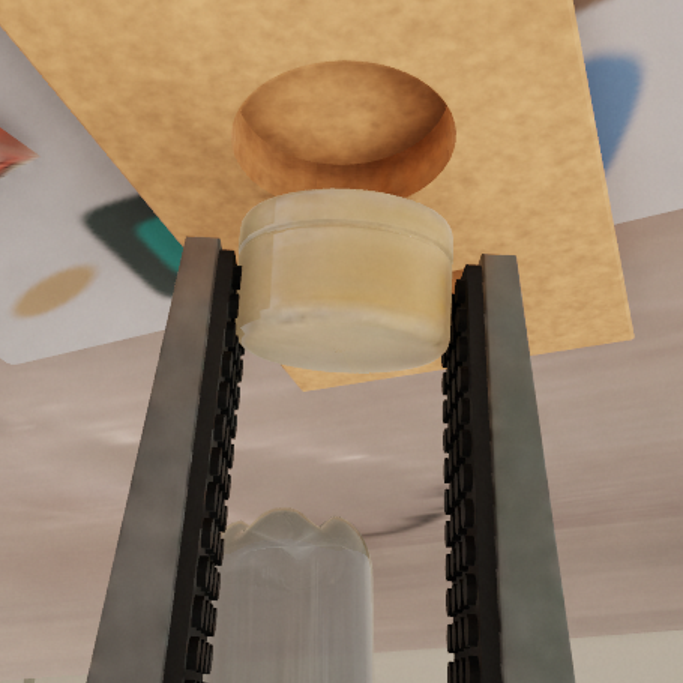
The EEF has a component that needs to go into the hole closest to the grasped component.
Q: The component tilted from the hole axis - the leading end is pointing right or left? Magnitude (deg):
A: 3.3° right
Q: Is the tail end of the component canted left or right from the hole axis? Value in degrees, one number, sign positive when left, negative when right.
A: +3.3
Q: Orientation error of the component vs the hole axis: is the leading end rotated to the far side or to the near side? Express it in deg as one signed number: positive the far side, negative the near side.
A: -13.7
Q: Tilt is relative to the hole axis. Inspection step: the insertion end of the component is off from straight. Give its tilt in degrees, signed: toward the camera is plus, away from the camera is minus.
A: 13.7°
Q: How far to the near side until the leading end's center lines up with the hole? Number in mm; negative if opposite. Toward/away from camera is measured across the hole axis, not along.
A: 0.0
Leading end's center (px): (346, 231)
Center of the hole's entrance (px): (343, 142)
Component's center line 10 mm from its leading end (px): (343, 298)
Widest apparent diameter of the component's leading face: 212 px
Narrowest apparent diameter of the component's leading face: 80 px
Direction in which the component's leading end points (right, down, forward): [0.05, -0.88, 0.47]
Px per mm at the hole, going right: 6.4
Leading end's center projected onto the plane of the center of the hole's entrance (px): (344, 142)
